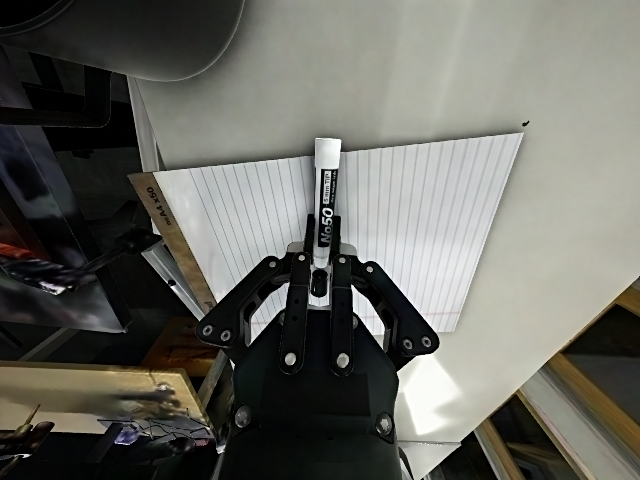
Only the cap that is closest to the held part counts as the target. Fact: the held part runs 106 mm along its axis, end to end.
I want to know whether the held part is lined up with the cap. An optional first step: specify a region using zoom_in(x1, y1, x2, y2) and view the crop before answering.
zoom_in(270, 200, 370, 300)
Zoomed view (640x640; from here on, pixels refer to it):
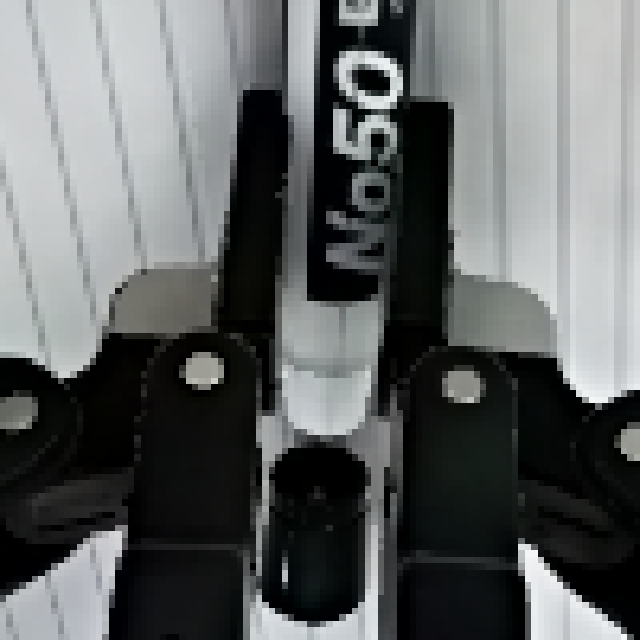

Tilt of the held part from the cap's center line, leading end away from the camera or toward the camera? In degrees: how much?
2 deg away

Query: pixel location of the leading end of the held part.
(325, 410)

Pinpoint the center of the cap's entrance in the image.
(319, 473)

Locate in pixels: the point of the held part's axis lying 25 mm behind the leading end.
(333, 267)

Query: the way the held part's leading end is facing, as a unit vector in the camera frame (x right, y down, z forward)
[-0.05, 0.86, 0.51]

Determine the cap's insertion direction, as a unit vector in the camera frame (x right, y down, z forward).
[-0.05, 0.87, 0.48]

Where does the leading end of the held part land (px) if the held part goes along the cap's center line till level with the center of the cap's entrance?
(321, 466)

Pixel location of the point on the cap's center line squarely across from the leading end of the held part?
(323, 417)

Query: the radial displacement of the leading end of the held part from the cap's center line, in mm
1.7
